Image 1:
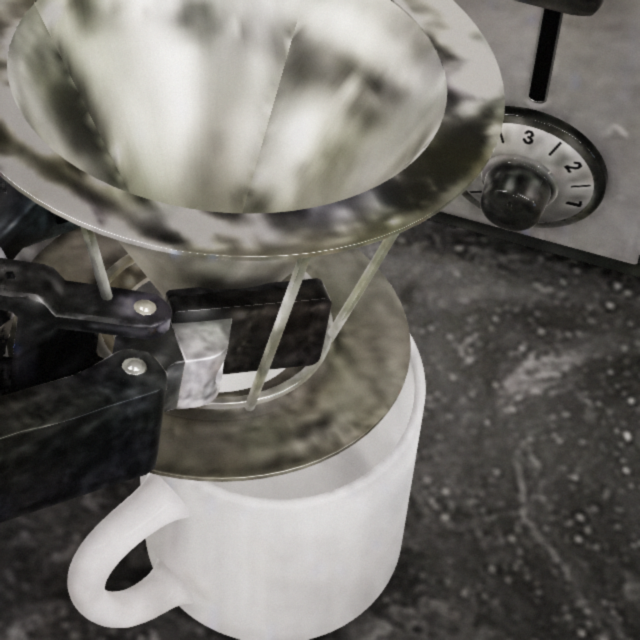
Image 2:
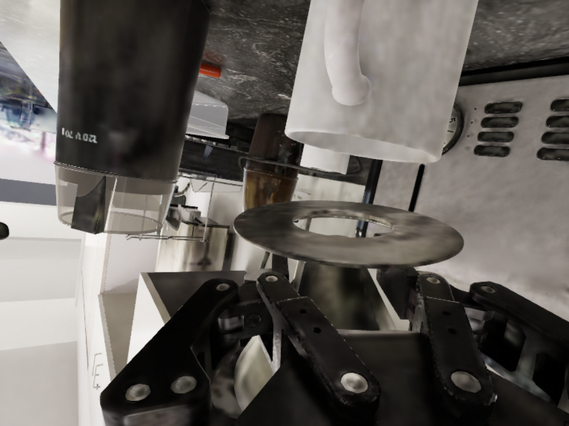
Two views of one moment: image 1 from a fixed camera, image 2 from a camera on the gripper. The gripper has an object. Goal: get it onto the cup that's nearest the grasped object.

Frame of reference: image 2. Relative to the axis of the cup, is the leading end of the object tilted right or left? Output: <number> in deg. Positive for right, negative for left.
-8

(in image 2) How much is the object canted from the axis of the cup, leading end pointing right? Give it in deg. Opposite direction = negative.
-8

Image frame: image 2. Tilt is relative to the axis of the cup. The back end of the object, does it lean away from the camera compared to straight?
Yes

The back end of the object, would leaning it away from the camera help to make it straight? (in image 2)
No

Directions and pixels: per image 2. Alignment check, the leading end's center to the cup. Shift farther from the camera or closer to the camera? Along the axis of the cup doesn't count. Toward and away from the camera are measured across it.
Farther
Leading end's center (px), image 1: [209, 331]
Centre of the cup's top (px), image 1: [279, 379]
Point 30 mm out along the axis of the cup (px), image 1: [281, 313]
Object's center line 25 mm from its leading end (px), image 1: [216, 256]
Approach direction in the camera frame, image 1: [-0.04, 0.58, 0.81]
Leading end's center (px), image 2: [341, 221]
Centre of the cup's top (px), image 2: [358, 148]
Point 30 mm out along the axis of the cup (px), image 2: [346, 204]
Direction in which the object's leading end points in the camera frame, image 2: [0.03, -0.97, -0.24]
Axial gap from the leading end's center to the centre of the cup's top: 36.9 mm
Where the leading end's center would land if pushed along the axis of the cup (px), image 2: [359, 142]
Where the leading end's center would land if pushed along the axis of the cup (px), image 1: [210, 412]
